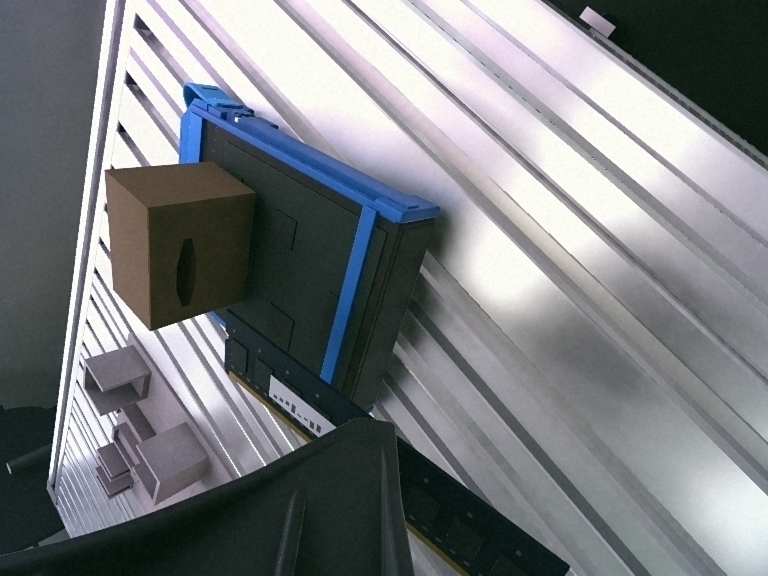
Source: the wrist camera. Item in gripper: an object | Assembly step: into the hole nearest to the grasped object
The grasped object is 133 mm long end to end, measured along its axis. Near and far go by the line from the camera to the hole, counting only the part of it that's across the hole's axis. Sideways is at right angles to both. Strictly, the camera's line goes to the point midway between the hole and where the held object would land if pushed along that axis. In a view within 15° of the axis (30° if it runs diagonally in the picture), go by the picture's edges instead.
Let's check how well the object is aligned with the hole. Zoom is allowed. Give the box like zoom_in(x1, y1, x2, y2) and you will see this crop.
zoom_in(0, 110, 400, 510)
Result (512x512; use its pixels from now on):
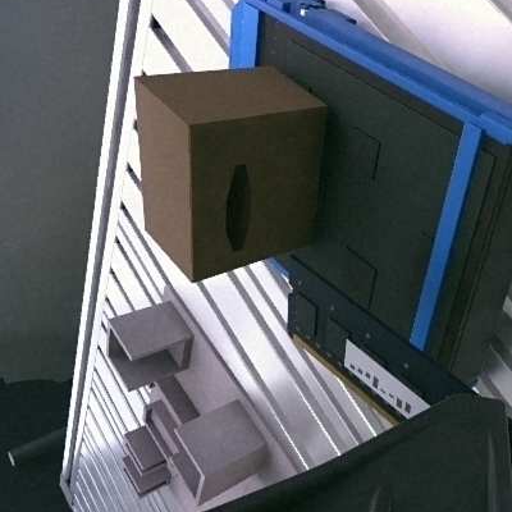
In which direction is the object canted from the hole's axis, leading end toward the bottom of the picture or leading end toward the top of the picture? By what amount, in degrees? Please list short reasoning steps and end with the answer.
Leading end at (289, 295)
50 mm back along its center line: (406, 389)
If it were straight, that would be at (397, 403)
The difference has a component of 16.3 px toward the top of the picture
At about 3.95 px/mm, that's 16.3 / 3.95 = 4.1 mm
Its rear end leans asin(4.1 / 50) = 5° that way, so its leading end points toward the bottom of the picture
Answer: down, 5°
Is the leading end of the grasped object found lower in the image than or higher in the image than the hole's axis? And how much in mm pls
lower, 7.9 mm
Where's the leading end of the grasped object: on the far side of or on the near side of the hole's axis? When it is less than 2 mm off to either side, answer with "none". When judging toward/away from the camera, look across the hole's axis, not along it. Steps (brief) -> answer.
Leading end at (289, 295), hole at (238, 209)
Gap along the axis ≈ 42.2 mm
Pushed straight in, it lands at (218, 224)
Its miss has a component of 2.2 px to the near side
Scale that way ≈ 2.23 px/mm
Offset = 2.2 / 2.23 = 1.0 mm
Answer: none
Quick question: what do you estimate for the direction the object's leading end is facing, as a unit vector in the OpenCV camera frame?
[-0.77, -0.44, 0.45]
